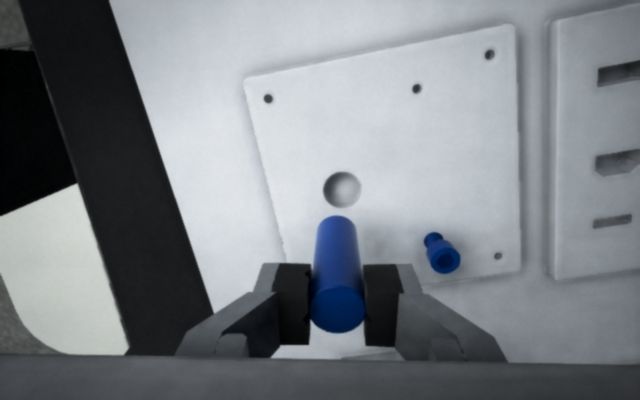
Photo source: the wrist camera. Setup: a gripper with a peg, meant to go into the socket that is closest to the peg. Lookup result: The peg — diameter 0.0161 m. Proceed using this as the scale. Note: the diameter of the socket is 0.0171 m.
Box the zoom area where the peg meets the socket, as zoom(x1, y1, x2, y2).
zoom(200, 150, 420, 370)
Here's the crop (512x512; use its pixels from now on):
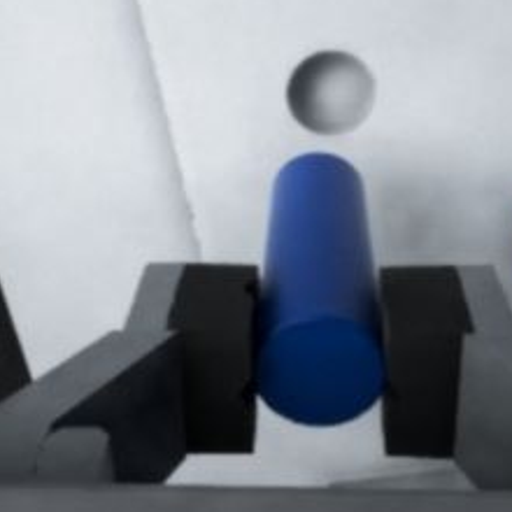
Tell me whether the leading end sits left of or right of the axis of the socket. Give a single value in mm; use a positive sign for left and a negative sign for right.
3.2
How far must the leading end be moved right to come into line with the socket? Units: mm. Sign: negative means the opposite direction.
3.2
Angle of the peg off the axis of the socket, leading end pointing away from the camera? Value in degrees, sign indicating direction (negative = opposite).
-1
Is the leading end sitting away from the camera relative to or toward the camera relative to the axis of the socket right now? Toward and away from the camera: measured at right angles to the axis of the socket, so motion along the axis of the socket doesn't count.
Away
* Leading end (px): [318, 194]
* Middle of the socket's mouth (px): [331, 94]
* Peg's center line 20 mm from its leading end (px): [318, 252]
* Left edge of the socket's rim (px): [287, 96]
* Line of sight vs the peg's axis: 26°
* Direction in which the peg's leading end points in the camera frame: [0.04, -0.35, 0.94]
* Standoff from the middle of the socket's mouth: 23.6 mm
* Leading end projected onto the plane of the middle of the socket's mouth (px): [317, 145]
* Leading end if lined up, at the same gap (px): [334, 136]
